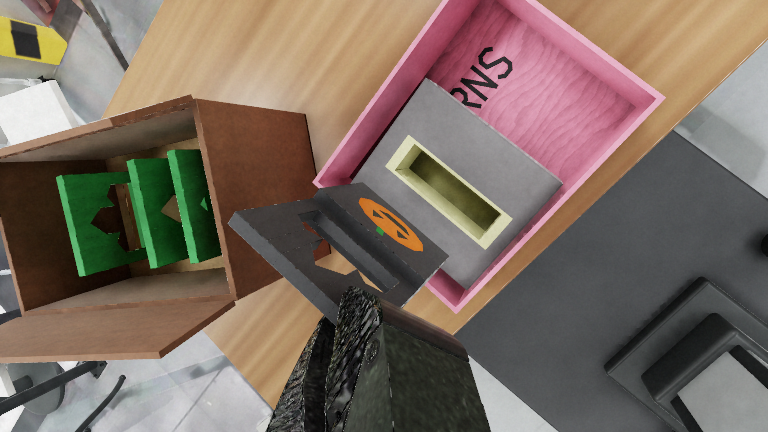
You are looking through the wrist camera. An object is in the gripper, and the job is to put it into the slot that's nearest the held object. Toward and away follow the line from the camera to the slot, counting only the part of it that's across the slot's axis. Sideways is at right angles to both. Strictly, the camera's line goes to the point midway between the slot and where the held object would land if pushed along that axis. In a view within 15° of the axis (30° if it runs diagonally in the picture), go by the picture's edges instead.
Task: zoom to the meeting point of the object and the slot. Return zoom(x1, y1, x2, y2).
zoom(240, 10, 580, 350)
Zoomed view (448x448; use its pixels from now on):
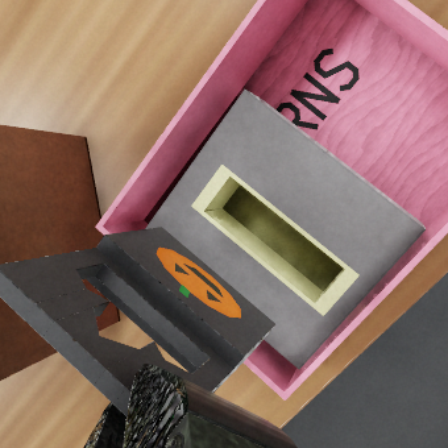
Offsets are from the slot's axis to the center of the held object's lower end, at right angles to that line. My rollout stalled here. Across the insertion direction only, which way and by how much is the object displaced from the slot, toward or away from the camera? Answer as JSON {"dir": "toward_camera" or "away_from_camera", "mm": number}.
{"dir": "away_from_camera", "mm": 29.5}
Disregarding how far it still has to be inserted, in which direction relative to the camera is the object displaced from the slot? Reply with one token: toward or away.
away
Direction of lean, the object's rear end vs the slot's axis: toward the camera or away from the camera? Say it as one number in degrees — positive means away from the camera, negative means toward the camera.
0
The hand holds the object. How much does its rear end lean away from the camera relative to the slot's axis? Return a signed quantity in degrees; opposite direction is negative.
0
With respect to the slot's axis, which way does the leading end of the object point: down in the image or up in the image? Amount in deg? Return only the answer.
Down, 1 deg
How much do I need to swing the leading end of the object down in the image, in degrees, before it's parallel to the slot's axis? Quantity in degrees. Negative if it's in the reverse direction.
-1
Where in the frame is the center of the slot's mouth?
(272, 239)
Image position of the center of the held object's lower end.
(205, 290)
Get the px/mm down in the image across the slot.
2.2
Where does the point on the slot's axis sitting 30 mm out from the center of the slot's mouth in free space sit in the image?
(257, 246)
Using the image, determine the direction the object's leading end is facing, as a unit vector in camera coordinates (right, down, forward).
[0.34, -0.12, 0.93]
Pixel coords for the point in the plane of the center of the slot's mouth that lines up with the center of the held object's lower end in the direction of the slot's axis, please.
(223, 279)
